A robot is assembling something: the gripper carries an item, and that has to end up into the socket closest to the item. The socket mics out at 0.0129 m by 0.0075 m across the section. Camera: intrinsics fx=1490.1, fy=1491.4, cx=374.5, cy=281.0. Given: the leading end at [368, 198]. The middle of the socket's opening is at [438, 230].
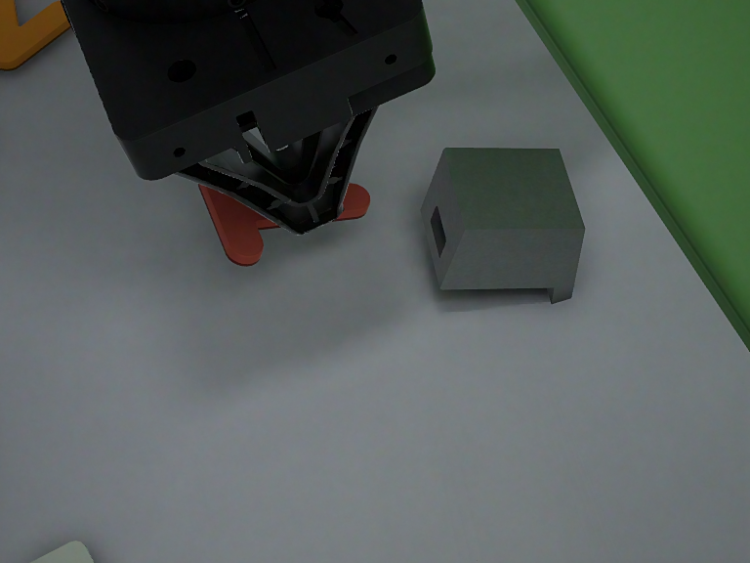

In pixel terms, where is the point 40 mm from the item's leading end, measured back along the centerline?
[227, 214]
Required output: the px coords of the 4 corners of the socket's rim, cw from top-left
[436, 203], [446, 241], [439, 258], [430, 220]
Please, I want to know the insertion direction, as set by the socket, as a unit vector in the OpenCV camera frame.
[0.96, -0.02, 0.28]
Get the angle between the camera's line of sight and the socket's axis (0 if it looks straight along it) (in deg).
71°
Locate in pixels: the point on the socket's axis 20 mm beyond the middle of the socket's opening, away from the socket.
[366, 231]
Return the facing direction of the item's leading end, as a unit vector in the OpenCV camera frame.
[0.90, -0.13, 0.42]
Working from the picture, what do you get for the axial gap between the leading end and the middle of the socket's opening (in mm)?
19 mm
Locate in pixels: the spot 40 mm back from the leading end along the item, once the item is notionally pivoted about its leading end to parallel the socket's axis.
[220, 198]
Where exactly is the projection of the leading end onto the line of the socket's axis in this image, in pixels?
[370, 231]
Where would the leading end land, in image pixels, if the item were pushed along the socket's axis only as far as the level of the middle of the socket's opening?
[435, 198]
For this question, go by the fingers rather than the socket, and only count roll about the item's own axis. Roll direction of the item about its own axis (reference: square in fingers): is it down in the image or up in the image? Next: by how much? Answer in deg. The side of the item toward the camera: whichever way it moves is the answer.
down, 5°
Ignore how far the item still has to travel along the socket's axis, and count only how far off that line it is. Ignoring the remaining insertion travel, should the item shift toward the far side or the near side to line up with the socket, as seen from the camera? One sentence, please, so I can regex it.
It should shift toward the near side.
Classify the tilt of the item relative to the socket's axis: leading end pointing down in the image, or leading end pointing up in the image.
up
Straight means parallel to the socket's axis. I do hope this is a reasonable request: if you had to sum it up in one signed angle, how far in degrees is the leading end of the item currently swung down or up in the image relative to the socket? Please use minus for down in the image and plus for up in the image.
+6°
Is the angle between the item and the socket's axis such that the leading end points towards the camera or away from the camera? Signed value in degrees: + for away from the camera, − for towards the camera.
9
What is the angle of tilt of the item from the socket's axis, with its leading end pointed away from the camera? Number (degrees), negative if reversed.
9
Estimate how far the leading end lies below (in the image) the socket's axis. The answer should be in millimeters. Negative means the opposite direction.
-9
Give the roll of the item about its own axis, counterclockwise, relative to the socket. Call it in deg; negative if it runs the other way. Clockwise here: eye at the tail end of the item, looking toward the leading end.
1
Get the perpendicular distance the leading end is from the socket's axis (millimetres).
9 mm
